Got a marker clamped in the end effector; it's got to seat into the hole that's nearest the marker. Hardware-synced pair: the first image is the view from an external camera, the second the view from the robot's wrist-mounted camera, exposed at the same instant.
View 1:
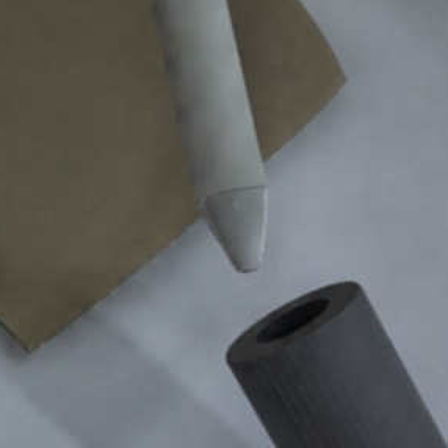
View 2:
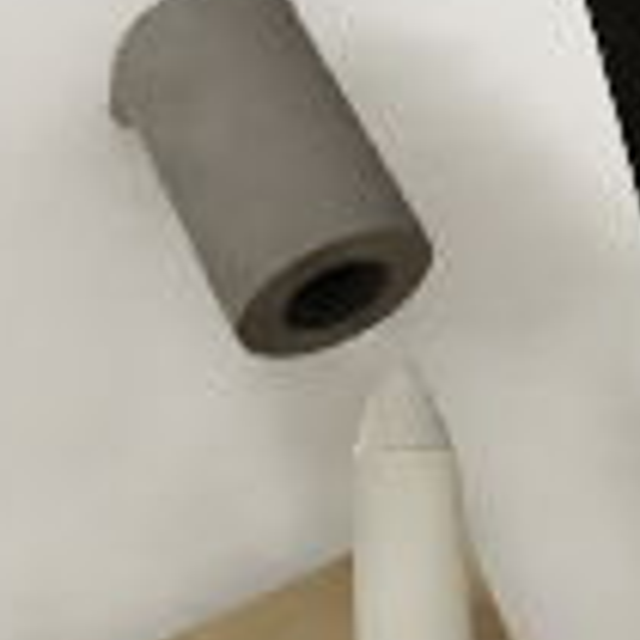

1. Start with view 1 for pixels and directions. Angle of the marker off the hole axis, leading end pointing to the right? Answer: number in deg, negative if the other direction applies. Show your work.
Leading end at [248, 271]
30 mm back along its center line: [203, 68]
If it were straight, that would be at [142, 82]
The difference has a component of 61.5 px to the right
At about 7.17 px/mm, that's 61.5 / 7.17 = 8.6 mm
Its tail end leans asin(8.6 / 30) = 17° that way, so its leading end points to the left
=> -17
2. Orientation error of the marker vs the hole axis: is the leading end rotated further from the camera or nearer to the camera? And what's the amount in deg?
17° nearer
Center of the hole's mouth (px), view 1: [292, 320]
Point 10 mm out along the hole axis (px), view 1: [259, 261]
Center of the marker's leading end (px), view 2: [399, 365]
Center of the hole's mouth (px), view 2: [336, 296]
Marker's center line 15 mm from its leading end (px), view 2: [407, 505]
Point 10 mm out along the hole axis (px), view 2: [379, 374]
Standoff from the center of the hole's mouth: 9.7 mm
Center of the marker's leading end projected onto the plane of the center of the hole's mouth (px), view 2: [357, 289]
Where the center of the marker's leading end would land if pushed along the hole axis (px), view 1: [281, 329]
